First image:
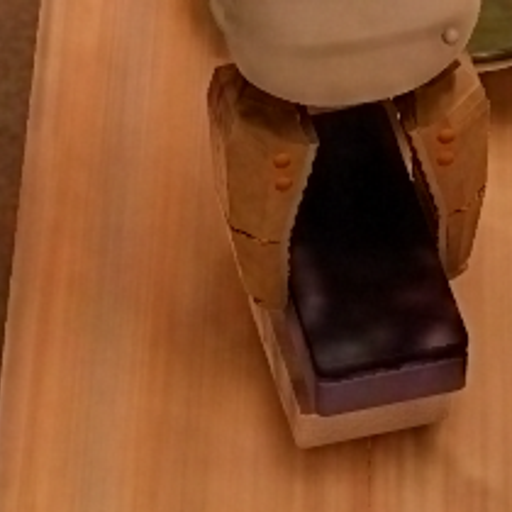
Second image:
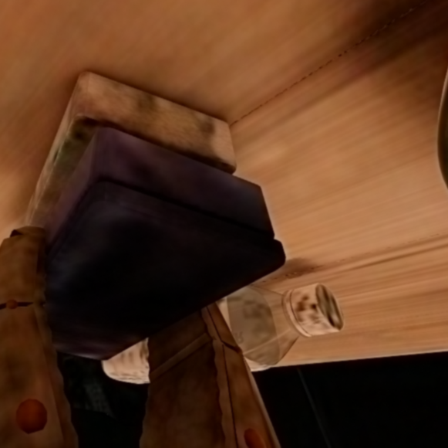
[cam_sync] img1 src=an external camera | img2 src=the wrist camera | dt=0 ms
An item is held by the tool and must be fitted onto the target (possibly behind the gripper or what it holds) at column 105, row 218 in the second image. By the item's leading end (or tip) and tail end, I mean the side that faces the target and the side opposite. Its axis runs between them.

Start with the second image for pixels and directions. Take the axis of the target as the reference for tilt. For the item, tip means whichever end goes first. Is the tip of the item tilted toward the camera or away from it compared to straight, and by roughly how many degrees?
Away from the camera, 4°
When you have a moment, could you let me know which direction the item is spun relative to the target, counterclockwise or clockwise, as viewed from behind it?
Clockwise
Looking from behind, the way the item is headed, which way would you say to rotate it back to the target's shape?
Counterclockwise.
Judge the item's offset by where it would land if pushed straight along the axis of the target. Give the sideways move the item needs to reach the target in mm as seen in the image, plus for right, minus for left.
-0.7 mm
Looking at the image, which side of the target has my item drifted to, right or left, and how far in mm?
Right, 0.7 mm
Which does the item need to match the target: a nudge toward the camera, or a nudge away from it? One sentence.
It needs a nudge toward the camera.
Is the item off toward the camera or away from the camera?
away from the camera
